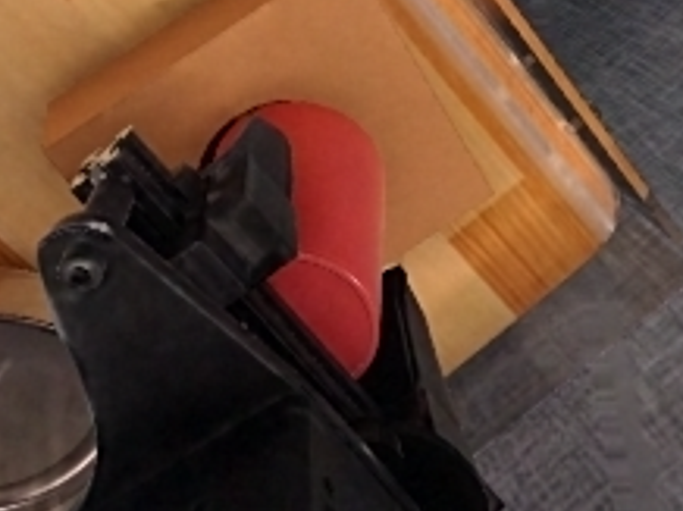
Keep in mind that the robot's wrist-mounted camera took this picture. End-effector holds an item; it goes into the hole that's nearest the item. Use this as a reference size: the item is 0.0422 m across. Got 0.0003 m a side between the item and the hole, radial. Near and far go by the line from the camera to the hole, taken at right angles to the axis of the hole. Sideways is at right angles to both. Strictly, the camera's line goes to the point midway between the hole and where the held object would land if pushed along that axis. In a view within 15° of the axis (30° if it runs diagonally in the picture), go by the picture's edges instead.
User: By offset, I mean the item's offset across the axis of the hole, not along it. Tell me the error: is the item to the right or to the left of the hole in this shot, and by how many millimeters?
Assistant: To the right, 3.5 millimeters
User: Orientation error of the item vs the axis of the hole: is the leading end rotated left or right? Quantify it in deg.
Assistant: 14 degrees right
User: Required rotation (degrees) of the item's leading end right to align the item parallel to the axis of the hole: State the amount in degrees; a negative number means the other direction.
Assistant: -14
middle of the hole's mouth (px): (281, 179)
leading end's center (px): (297, 180)
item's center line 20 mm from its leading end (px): (295, 227)
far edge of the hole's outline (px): (311, 245)
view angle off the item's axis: 30 degrees
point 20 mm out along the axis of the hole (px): (300, 223)
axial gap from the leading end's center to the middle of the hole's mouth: 0.0058 m
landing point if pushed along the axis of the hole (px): (292, 169)
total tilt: 15 degrees
